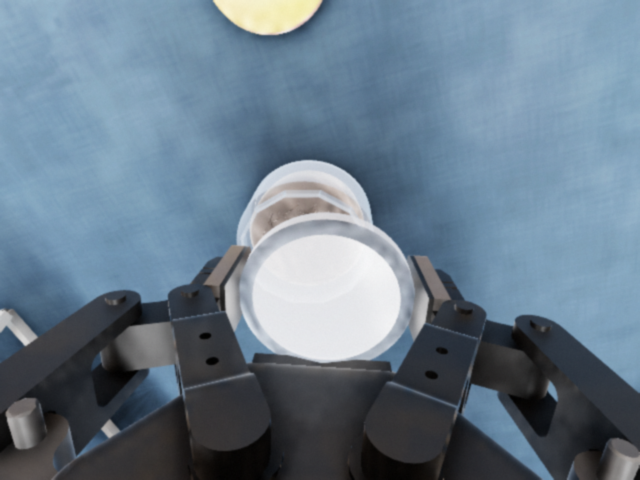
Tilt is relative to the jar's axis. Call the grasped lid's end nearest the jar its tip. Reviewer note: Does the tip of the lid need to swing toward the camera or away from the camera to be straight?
The tip needs to swing 4.2° toward the camera.
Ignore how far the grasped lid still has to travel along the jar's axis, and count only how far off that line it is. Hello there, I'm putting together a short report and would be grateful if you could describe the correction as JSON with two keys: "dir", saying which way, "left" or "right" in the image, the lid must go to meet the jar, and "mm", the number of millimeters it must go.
{"dir": "left", "mm": 10.2}
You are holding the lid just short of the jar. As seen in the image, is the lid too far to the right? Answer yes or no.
Yes
